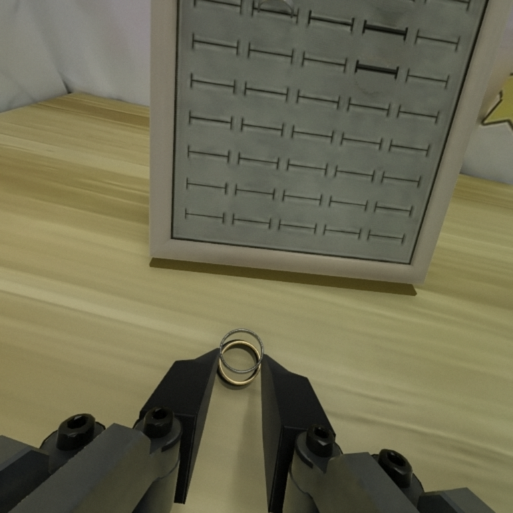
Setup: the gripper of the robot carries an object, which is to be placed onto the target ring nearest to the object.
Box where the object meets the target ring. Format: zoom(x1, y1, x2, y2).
zoom(190, 320, 290, 420)
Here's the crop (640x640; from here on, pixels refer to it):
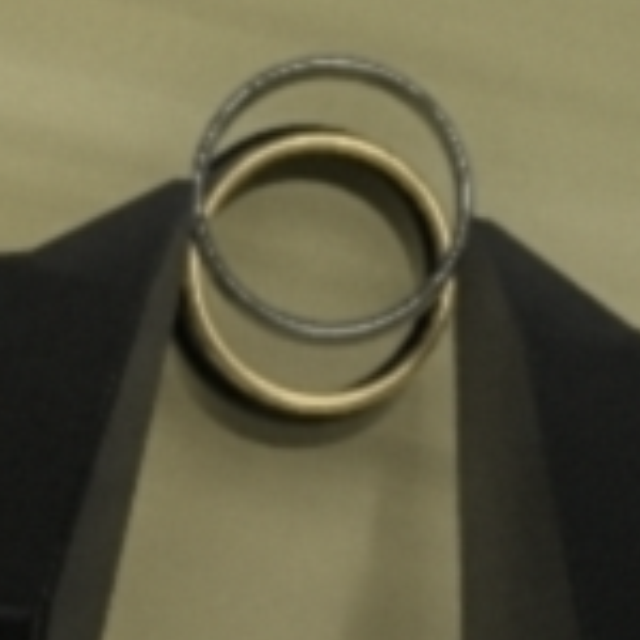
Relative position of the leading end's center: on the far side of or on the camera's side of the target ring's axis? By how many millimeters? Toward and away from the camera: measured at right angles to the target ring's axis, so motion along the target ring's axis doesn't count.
Far side, 1 mm
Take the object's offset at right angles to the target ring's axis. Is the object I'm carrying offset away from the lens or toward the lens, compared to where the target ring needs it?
It's offset away from the lens.
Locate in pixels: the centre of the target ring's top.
(323, 259)
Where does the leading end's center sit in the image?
(330, 200)
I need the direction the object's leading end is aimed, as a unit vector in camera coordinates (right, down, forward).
[-0.12, 0.68, 0.72]
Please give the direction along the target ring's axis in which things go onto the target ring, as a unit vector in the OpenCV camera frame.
[-0.13, 0.69, 0.71]
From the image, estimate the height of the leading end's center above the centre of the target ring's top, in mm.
9 mm
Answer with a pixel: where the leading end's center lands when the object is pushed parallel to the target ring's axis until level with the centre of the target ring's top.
(320, 246)
